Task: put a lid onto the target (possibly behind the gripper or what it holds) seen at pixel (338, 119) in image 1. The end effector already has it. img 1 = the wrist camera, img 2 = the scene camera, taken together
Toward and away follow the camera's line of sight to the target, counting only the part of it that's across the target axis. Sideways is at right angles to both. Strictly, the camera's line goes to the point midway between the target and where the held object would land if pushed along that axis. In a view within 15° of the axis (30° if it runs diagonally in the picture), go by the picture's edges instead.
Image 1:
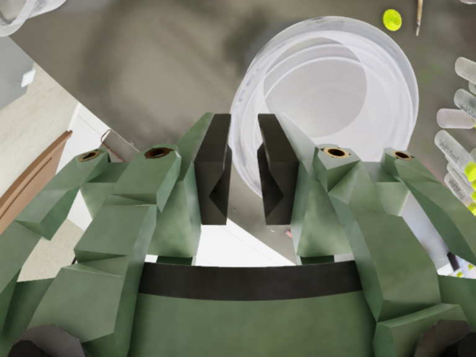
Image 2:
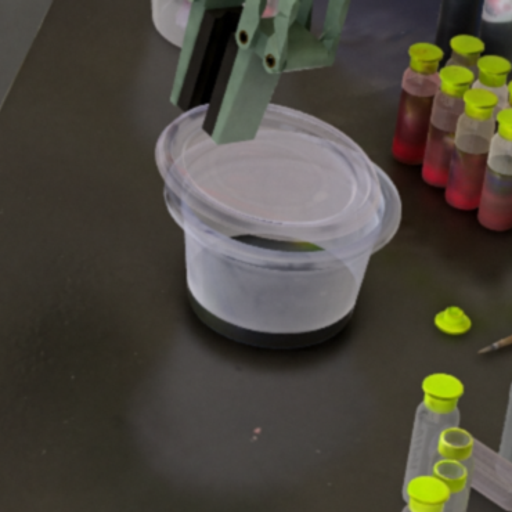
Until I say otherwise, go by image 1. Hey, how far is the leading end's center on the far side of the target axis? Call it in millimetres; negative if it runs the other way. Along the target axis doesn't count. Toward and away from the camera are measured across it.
+0.5
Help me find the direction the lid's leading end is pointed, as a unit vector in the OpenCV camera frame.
[0.00, -0.58, 0.82]
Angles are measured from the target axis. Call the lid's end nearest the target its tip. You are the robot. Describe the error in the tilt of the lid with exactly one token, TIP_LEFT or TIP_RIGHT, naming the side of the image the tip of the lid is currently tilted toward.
TIP_LEFT
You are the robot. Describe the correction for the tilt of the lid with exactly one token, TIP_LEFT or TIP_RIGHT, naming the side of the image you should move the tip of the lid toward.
TIP_RIGHT
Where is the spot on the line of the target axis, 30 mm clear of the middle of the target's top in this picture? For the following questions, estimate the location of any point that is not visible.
(358, 150)
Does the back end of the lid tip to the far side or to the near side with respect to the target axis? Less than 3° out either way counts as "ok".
ok
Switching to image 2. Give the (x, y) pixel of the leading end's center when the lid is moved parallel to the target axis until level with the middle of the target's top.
(266, 190)
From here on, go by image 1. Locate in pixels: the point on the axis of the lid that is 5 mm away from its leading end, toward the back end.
(333, 139)
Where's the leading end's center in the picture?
(330, 135)
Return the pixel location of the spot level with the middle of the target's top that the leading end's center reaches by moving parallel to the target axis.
(326, 127)
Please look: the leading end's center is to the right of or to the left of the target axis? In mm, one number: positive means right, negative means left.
-7.8
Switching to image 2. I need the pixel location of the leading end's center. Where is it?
(268, 174)
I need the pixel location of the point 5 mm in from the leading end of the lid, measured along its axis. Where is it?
(270, 164)
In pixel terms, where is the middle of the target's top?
(283, 193)
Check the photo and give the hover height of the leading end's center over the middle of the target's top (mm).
8.4 mm
